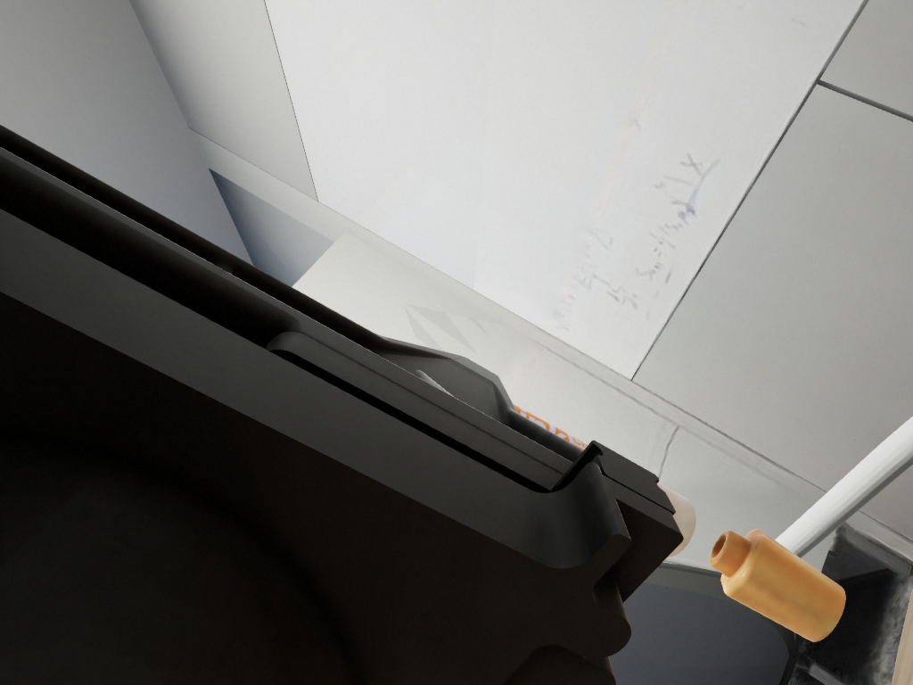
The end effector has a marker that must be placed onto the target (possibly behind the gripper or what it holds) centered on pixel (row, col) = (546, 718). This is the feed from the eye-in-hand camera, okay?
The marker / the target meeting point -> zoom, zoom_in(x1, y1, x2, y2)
zoom_in(630, 470, 750, 590)
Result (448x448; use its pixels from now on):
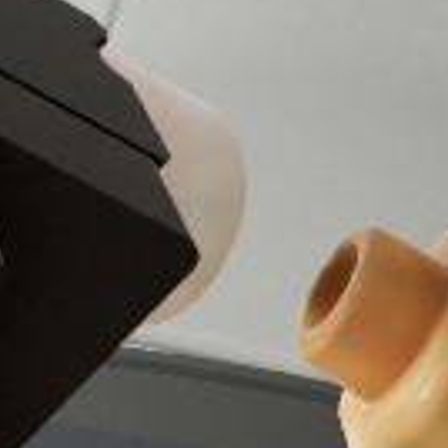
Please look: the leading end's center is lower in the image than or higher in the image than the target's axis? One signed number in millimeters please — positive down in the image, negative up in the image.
+2.1
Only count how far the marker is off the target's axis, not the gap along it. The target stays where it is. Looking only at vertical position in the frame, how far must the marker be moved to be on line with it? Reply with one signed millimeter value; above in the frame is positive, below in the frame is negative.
+2.1 mm
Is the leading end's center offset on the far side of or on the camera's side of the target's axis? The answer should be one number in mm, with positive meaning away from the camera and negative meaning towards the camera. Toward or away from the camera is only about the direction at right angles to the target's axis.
+5.0
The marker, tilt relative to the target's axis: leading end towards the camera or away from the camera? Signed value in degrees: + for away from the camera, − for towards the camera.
+29
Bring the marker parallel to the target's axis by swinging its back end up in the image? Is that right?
Yes
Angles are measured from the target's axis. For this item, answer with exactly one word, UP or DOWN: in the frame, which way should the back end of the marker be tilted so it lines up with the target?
UP
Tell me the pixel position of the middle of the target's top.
(330, 286)
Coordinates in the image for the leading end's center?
(158, 212)
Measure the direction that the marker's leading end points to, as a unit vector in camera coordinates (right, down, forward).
[0.85, 0.47, 0.23]
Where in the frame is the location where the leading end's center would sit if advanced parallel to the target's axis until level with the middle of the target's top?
(300, 302)
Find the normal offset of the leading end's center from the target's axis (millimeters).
5.4
